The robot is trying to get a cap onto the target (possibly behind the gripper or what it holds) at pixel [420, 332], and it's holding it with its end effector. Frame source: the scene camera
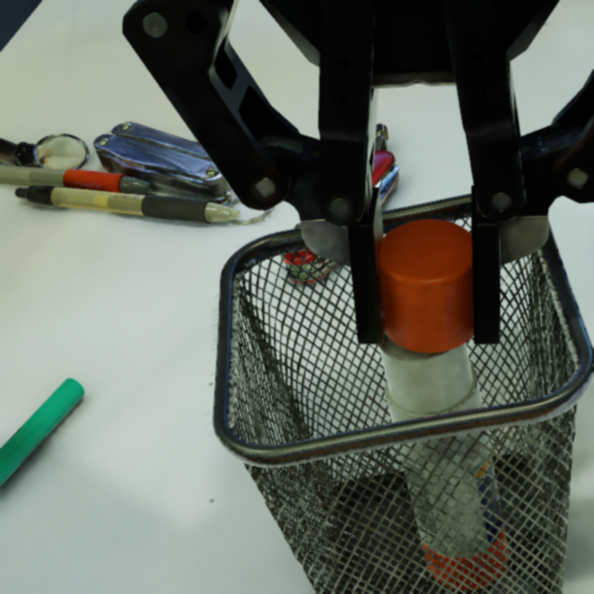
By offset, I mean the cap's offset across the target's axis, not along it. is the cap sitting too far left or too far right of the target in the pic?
too far right

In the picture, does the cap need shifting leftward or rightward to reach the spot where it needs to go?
It needs shifting leftward.

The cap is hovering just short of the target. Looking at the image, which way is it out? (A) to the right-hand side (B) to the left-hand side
A

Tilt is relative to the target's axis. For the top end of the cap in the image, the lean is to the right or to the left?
right

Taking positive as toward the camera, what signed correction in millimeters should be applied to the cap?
+2.2 mm

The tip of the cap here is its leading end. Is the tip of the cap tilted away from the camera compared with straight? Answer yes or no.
yes

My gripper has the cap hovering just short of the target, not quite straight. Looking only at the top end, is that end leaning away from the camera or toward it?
Toward the camera.

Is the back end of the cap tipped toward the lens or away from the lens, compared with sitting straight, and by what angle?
Toward the lens, 4°
